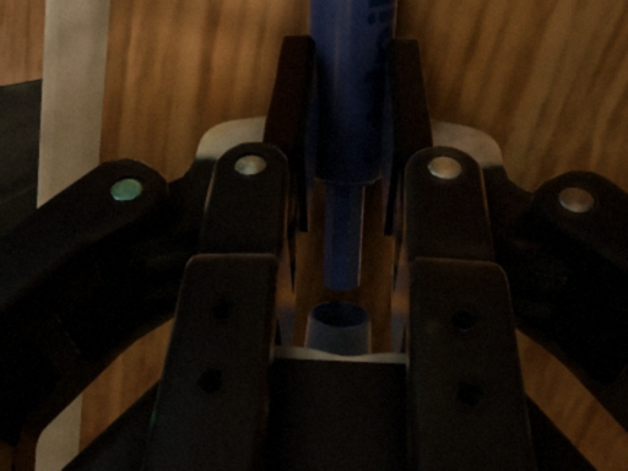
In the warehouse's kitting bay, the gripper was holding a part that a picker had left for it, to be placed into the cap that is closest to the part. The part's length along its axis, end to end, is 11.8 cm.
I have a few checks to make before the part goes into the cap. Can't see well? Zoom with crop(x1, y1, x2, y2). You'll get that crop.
crop(190, 140, 420, 370)
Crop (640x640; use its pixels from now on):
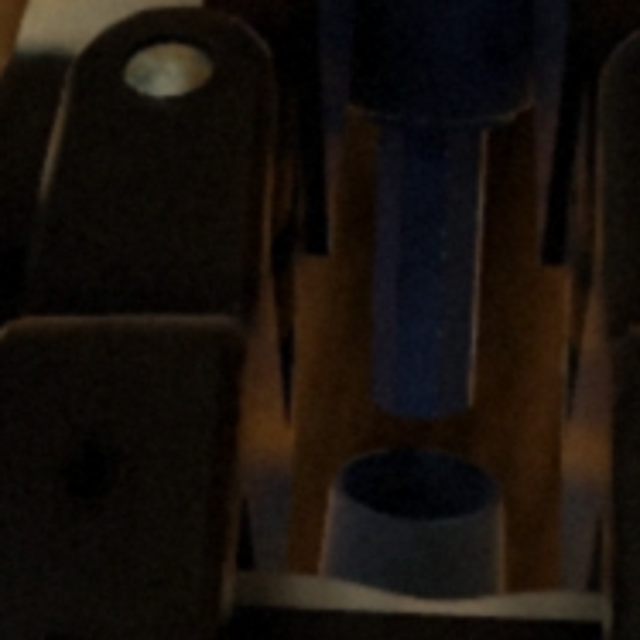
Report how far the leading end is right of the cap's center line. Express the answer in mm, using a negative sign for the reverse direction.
0
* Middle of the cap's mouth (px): (417,483)
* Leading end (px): (422,398)
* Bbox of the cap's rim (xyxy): [340, 449, 494, 520]
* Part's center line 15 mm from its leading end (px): (428,232)
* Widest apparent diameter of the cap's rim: 154 px
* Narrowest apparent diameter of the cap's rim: 69 px
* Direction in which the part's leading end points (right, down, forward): [-0.02, 0.94, 0.33]
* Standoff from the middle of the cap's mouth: 7 mm
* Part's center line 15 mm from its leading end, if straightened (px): (433,232)
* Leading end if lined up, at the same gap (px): (423,406)
